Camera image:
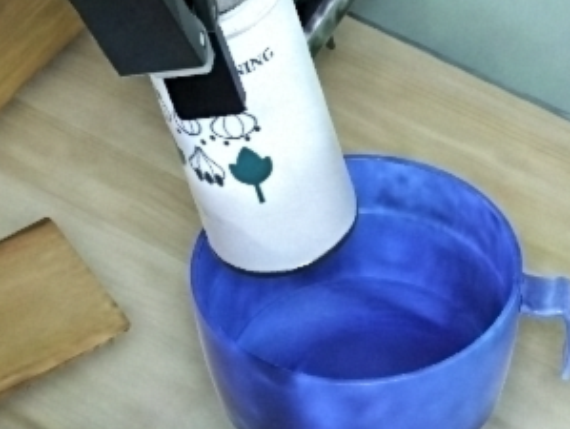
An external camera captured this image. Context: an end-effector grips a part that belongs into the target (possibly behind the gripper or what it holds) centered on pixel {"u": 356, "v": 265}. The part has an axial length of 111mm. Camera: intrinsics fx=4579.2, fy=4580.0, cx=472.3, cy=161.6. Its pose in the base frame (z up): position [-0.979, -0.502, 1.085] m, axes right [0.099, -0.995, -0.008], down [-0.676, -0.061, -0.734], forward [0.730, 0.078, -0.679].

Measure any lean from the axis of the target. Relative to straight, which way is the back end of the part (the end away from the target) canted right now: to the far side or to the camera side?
Camera side

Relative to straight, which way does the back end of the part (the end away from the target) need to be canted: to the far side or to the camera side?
Far side

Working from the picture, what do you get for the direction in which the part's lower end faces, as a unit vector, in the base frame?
[0.07, -0.18, -0.98]

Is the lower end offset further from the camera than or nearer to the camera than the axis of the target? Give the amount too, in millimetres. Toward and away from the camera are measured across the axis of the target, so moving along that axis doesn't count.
5.6 mm further

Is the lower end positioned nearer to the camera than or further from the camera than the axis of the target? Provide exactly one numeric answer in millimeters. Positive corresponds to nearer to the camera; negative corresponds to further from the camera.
-5.6

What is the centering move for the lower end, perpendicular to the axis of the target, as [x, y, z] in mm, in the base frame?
[-2.0, -23.7, 0.0]

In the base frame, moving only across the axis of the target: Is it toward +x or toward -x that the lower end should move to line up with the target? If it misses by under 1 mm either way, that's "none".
-x

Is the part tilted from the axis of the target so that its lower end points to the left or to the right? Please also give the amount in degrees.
11° right

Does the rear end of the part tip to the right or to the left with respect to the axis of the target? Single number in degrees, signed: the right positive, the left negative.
-11

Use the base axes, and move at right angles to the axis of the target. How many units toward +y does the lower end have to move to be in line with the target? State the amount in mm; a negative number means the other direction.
-23.7

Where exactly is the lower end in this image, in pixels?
(283,221)

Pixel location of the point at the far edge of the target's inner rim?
(351,158)

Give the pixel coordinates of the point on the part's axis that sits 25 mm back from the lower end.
(266,168)

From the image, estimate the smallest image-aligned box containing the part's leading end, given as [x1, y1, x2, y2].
[208, 165, 358, 278]

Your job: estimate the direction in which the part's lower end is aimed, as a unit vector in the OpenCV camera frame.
[0.20, 0.69, 0.70]

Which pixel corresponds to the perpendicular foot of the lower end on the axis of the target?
(355,230)

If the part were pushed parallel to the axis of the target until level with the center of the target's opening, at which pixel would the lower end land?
(285,257)
